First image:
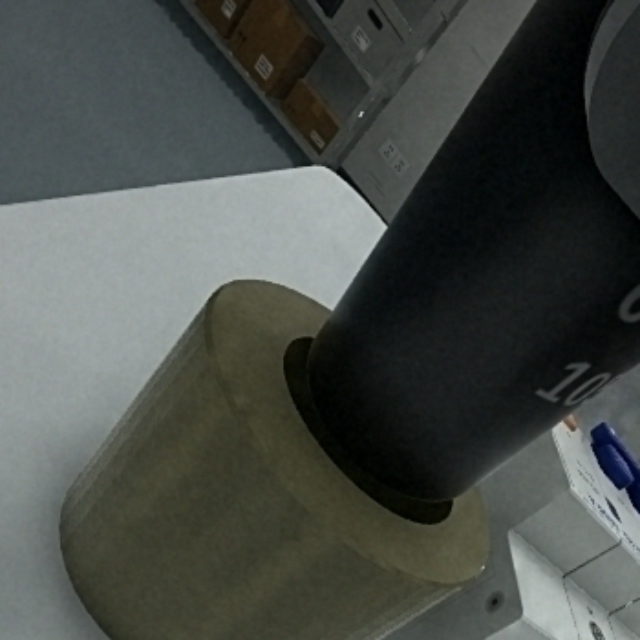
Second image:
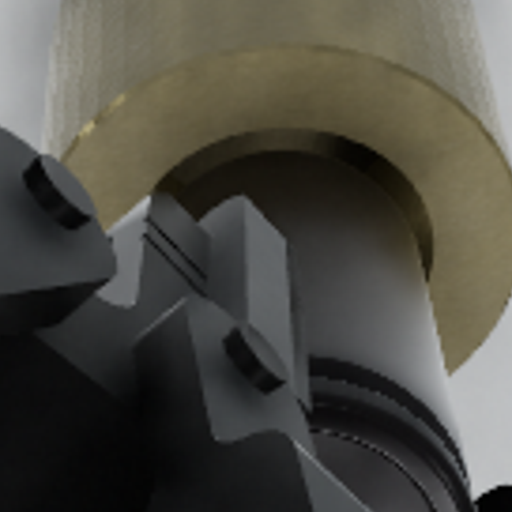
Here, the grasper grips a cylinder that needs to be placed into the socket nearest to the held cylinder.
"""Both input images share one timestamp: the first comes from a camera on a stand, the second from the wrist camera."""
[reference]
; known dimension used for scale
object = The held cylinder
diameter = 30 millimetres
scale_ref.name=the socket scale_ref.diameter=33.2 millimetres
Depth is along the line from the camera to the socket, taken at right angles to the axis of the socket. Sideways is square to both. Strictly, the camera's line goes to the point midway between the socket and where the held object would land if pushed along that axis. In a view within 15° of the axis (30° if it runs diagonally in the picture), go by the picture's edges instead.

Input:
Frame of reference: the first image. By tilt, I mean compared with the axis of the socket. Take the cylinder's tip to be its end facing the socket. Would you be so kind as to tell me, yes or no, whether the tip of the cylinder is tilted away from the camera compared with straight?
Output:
Yes
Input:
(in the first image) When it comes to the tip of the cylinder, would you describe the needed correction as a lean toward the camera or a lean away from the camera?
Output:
Toward
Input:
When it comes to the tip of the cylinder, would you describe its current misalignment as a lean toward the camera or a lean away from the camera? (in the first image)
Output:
Away
